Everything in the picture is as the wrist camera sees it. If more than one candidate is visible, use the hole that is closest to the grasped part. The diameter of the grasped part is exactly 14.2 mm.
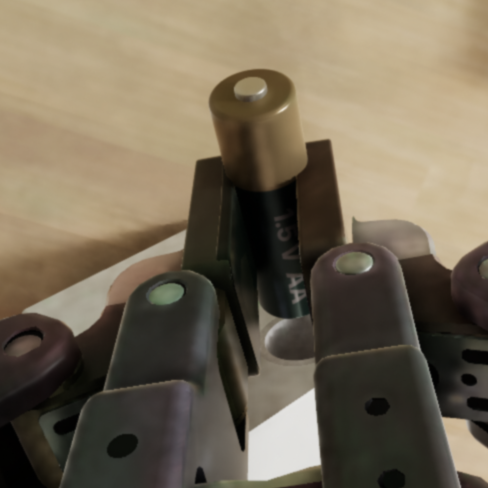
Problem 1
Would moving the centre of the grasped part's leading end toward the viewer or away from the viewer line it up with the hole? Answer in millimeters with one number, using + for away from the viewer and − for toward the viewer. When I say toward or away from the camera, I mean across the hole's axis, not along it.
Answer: -0.2
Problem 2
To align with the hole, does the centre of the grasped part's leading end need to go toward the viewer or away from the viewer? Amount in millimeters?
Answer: 0.2 mm toward
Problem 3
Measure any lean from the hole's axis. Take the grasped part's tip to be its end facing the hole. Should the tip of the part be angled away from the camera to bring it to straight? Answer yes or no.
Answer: no
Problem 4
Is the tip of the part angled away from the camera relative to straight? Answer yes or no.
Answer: yes
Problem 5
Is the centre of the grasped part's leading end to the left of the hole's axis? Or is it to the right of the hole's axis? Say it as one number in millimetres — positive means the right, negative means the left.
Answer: -0.2
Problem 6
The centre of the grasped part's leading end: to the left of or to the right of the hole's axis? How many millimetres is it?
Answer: 0.2 mm left
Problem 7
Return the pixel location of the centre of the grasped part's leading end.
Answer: (293, 294)
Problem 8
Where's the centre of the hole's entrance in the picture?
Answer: (303, 335)
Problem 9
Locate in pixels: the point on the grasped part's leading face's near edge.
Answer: (299, 321)
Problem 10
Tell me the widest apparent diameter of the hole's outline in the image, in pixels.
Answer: 79
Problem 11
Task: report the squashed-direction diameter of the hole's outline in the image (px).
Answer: 46
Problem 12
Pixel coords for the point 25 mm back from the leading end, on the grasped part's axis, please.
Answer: (274, 201)
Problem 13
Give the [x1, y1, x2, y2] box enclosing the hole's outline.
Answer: [264, 312, 342, 360]
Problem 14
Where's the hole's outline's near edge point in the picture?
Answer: (308, 358)
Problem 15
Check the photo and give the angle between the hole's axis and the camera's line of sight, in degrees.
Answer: 55.3
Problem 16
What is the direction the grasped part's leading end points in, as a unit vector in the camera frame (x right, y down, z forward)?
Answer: [0.12, 0.75, 0.65]
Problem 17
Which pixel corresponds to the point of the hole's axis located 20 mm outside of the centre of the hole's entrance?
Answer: (285, 250)
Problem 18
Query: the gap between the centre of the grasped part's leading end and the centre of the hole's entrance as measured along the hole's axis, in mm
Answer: 9.9
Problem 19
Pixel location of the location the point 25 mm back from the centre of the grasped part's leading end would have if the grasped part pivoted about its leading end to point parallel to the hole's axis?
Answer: (269, 180)
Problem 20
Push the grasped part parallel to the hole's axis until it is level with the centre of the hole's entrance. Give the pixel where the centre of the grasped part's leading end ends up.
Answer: (302, 335)
